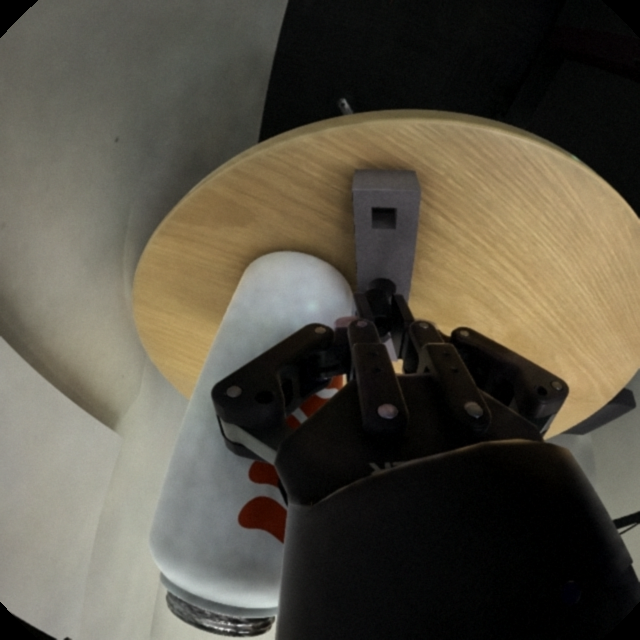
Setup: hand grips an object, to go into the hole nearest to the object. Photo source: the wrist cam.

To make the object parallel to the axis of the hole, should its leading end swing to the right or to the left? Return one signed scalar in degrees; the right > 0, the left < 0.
6.9
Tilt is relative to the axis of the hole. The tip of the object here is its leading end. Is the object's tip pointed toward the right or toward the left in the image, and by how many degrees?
Toward the left, 6.9°
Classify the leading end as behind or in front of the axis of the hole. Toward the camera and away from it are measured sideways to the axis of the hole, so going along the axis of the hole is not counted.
Behind
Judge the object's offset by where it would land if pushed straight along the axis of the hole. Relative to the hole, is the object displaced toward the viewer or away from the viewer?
Away from the viewer
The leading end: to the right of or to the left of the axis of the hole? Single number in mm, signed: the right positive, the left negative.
-4
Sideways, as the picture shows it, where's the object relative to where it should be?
Too far left
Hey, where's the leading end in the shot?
(375, 297)
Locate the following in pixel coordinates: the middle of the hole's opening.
(381, 288)
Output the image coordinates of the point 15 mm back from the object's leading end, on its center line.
(377, 315)
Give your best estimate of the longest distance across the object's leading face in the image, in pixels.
25 px
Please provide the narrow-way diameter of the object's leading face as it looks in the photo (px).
18 px
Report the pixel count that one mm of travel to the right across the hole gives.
1.6
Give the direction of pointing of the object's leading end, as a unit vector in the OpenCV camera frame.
[0.03, -0.77, 0.64]
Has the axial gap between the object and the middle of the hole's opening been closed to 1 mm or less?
No
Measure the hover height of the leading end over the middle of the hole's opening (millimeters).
5 mm
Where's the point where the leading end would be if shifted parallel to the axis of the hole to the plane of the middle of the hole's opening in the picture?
(375, 291)
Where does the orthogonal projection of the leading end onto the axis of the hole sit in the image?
(381, 294)
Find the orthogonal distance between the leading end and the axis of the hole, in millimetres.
5 mm
